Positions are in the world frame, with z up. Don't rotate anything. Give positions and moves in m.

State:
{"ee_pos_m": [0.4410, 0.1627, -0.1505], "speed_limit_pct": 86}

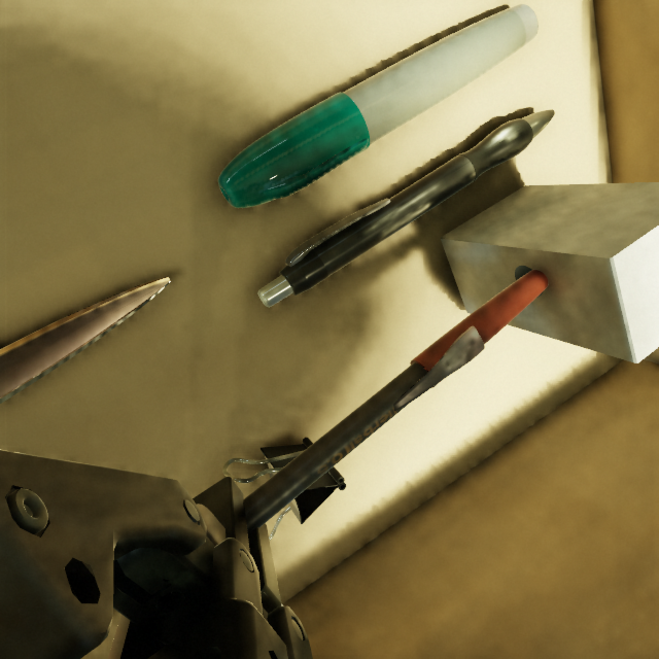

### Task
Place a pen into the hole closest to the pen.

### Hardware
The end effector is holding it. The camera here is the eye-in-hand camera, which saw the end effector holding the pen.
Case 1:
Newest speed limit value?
86%
